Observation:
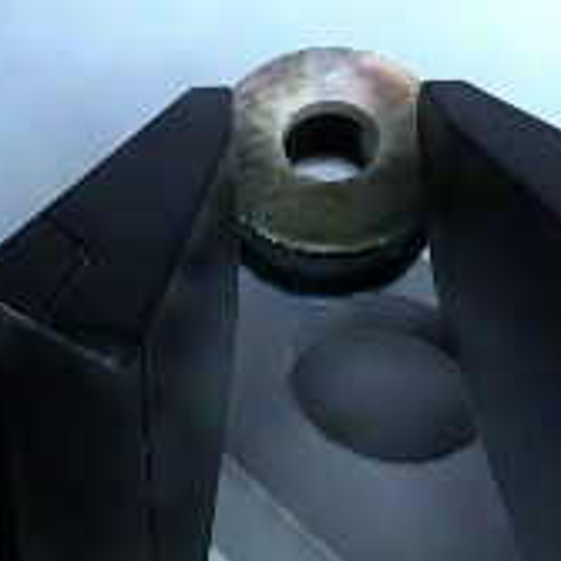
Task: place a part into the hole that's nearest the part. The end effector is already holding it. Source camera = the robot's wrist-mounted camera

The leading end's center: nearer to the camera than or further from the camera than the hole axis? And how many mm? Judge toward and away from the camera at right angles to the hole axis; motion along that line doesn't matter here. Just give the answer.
nearer, 3.7 mm

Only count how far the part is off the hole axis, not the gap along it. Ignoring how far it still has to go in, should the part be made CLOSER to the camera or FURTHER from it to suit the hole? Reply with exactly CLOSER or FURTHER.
FURTHER

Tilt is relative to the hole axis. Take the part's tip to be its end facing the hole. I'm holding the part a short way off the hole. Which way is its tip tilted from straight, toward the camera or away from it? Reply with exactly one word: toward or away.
away

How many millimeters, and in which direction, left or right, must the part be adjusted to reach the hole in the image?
9.7 mm, right

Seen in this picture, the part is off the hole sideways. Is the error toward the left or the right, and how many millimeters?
Toward the left, 9.7 mm

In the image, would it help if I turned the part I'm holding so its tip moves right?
No

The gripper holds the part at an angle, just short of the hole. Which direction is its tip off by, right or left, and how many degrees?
Right, 3 degrees

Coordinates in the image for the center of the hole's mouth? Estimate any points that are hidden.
(390, 372)

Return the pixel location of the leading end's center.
(324, 203)

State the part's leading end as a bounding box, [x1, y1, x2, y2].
[214, 112, 437, 306]

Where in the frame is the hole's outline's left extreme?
(285, 351)

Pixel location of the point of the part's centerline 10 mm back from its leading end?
(322, 150)

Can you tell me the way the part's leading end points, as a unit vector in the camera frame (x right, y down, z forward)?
[0.09, 0.64, 0.77]

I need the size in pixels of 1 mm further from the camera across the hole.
6.9

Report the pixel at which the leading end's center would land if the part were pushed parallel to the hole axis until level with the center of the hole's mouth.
(303, 380)

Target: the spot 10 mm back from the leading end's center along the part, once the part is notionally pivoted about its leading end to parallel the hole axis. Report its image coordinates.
(333, 127)
